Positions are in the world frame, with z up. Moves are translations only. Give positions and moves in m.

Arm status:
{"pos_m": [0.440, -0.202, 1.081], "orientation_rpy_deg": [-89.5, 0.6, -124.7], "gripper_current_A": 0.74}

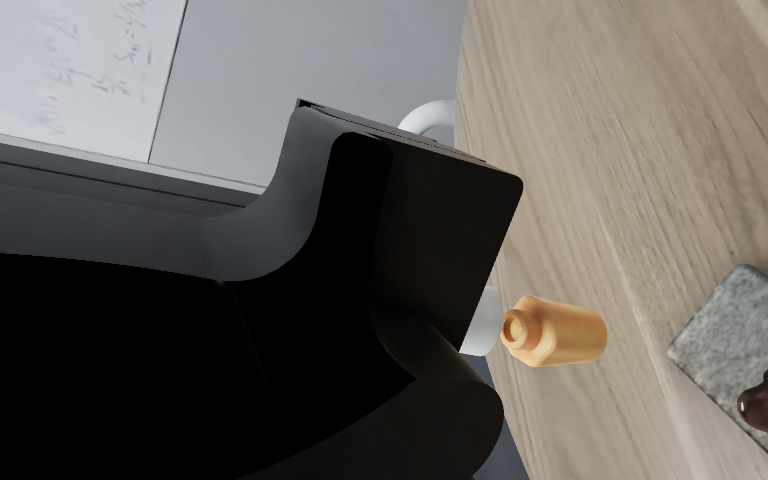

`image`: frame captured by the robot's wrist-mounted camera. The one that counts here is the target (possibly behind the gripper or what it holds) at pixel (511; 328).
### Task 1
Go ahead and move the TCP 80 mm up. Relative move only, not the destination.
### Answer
[0.000, 0.000, 0.080]

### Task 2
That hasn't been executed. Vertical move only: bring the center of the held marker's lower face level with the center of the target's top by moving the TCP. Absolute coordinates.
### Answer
[0.440, -0.202, 1.068]
